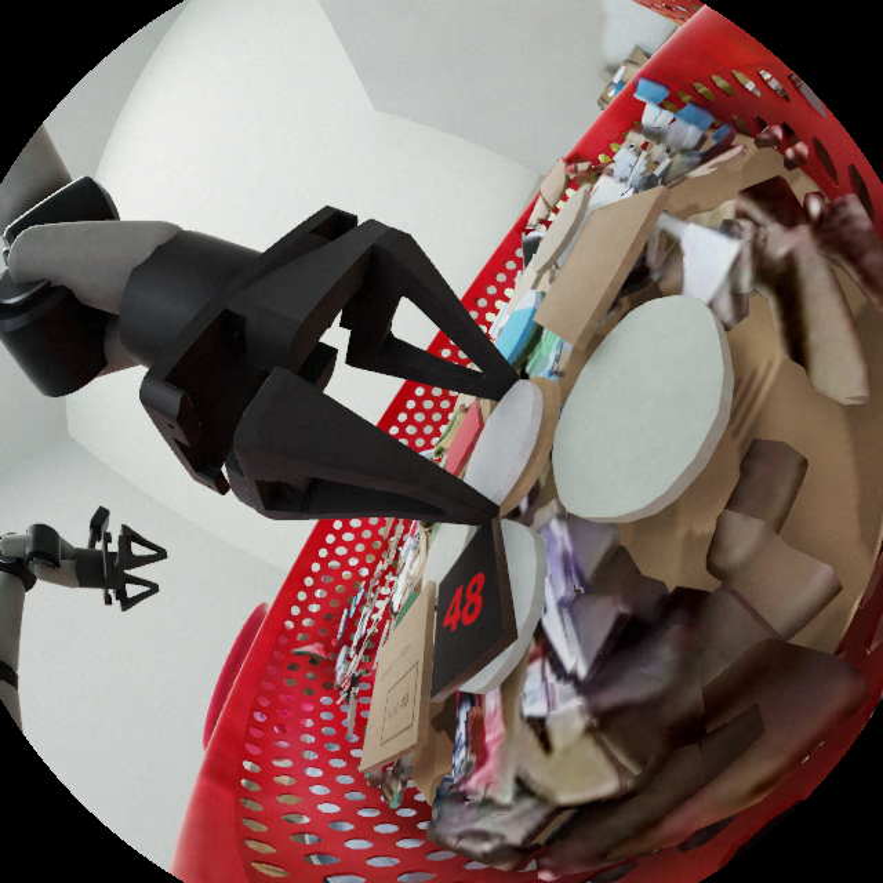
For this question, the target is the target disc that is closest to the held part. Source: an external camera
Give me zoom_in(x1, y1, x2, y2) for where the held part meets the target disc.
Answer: zoom_in(350, 320, 630, 600)
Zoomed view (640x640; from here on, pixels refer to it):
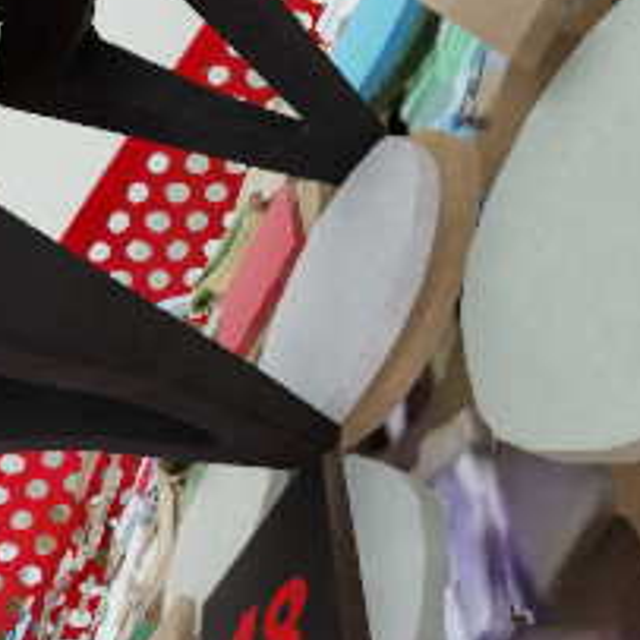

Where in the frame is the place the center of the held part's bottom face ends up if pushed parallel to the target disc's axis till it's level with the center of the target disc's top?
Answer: (361, 296)

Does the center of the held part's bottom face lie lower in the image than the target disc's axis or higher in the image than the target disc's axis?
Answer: lower

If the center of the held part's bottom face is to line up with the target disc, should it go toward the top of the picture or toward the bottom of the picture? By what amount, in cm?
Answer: up, 0.23 cm

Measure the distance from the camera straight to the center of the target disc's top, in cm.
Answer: 13.5 cm

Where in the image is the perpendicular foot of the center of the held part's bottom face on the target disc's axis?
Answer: (351, 277)

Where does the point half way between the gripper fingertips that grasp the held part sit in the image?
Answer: (354, 292)

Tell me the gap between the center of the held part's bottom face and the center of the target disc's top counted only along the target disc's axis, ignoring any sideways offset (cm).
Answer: 0.22 cm

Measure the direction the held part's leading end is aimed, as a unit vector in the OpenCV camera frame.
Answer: [0.90, 0.41, 0.15]

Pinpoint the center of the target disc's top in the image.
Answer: (362, 282)

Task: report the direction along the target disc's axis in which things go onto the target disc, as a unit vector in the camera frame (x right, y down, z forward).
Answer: [0.90, 0.40, 0.15]
